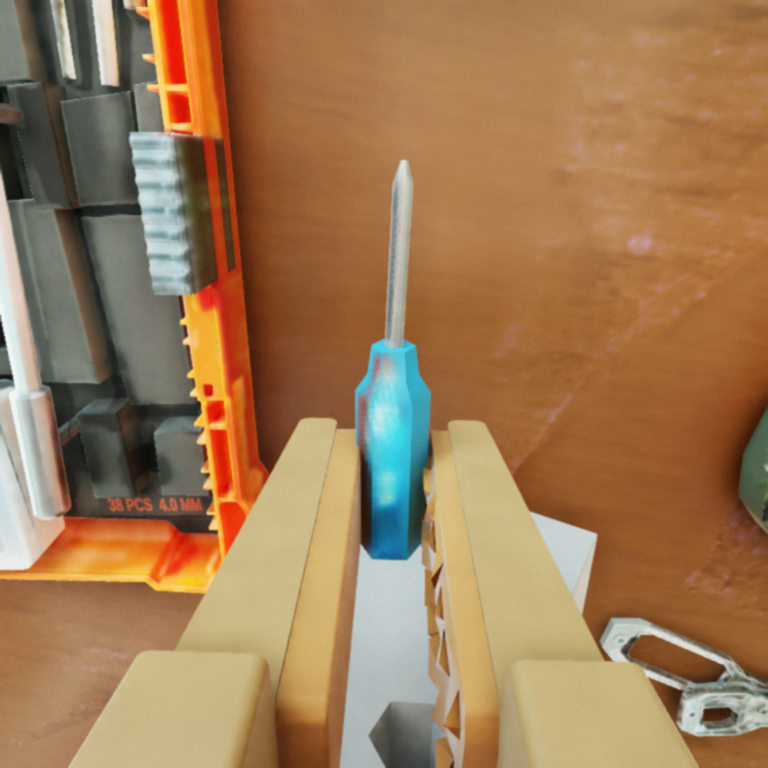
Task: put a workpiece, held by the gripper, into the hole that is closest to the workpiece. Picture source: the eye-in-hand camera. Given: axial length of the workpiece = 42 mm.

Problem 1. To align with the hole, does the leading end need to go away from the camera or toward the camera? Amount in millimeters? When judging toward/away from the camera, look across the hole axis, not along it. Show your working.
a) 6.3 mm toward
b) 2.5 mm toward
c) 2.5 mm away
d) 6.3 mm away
Leading end at [390, 545], hole at [413, 738]
Gap along the axis ≈ 29.7 mm
Pushed straight in, it lands at [387, 718]
Its miss has a component of 17.8 px away from the camera
Scale that way ≈ 7.11 px/mm
Offset = 17.8 / 7.11 = 2.5 mm
Answer: b
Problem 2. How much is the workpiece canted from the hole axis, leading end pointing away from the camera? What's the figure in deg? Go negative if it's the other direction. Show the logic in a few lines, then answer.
Leading end at [390, 545]
30 mm back along its center line: [394, 294]
If it were straight, that would be at [393, 293]
The difference has a component of 1.3 px toward the camera
At about 2.4 px/mm, that's 1.3 / 2.4 = 0.5 mm
Its back end leans asin(0.5 / 30) = 1° that way, so its leading end points away from the camera
Answer: 1
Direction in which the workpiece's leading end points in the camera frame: [-0.01, 0.92, 0.40]
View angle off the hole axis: 35 deg
